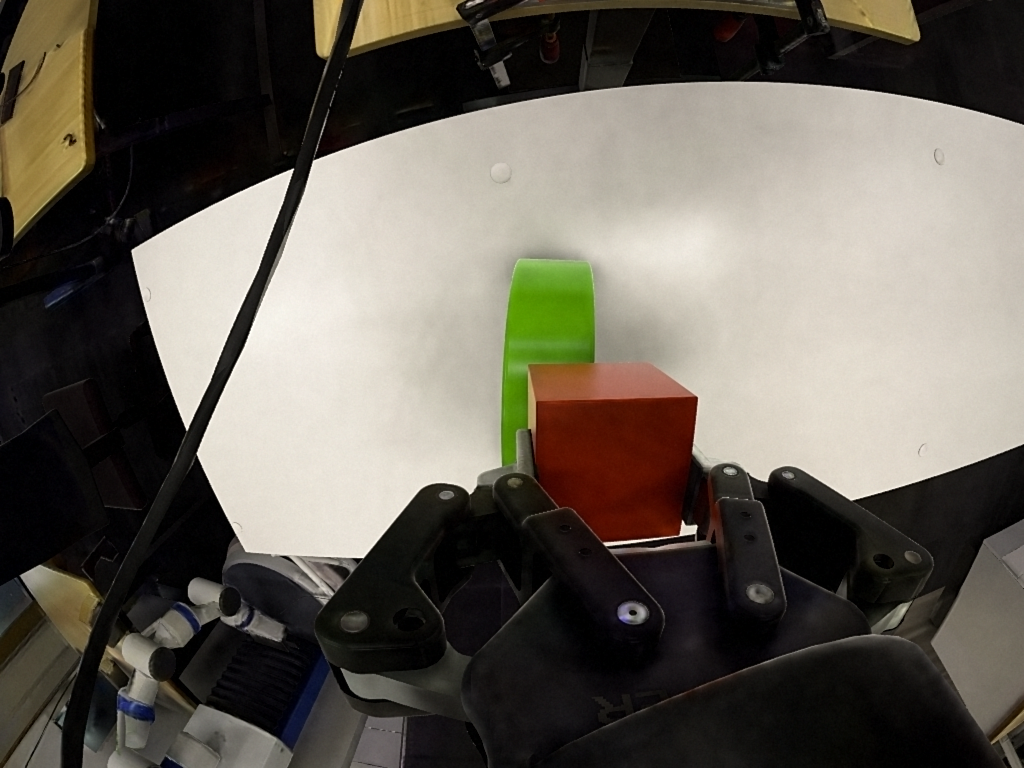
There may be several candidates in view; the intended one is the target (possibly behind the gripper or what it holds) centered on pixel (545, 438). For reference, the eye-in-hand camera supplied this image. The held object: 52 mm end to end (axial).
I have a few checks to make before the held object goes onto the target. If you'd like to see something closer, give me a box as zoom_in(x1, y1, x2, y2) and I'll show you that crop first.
zoom_in(450, 250, 760, 560)
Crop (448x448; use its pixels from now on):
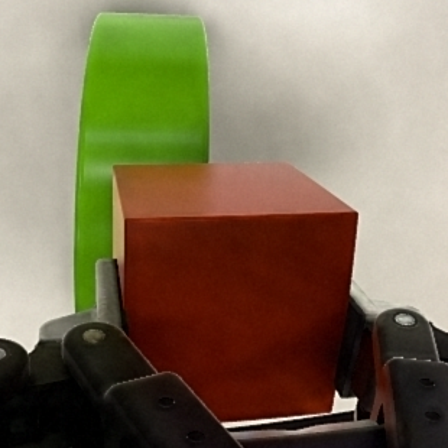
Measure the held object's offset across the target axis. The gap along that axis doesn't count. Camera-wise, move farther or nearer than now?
Farther
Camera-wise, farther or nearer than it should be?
Nearer
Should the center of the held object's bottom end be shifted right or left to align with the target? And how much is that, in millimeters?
18.7 mm left
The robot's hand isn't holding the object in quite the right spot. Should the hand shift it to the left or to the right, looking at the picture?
It should shift it to the left.
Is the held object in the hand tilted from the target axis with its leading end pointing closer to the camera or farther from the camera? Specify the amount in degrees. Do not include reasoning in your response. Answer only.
7° farther
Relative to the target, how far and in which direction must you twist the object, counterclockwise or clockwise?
Twist it 2° clockwise.
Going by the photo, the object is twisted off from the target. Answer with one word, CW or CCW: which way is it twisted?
CCW
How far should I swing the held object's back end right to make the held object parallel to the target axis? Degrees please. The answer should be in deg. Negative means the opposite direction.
-7
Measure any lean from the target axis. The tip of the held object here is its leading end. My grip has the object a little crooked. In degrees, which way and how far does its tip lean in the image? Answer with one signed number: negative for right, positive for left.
7°
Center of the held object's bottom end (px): [199, 248]
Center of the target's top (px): [137, 272]
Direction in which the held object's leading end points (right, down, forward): [-0.01, -0.25, 0.97]
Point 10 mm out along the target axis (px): [136, 288]
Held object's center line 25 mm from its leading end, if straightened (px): [204, 291]
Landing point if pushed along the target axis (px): [198, 234]
